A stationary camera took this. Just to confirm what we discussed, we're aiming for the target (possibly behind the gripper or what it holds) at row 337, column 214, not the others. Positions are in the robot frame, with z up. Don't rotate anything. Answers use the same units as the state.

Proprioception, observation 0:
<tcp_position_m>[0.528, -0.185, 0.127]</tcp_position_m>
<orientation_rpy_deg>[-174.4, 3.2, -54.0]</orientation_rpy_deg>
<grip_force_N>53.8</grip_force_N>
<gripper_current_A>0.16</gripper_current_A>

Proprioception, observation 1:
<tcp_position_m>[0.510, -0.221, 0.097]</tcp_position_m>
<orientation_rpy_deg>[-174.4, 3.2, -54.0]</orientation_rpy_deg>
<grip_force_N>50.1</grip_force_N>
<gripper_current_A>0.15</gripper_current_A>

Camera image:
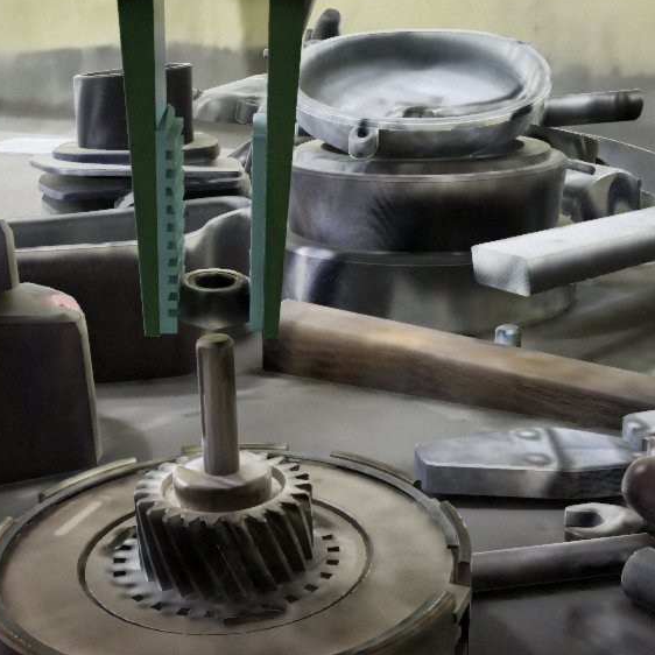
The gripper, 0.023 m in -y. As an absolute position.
[0.510, -0.244, 0.097]

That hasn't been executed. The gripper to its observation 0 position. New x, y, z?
[0.528, -0.185, 0.127]

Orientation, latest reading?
[-174.4, 3.2, -54.0]

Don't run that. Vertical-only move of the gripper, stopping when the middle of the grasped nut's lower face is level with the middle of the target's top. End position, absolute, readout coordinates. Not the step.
[0.510, -0.221, 0.090]
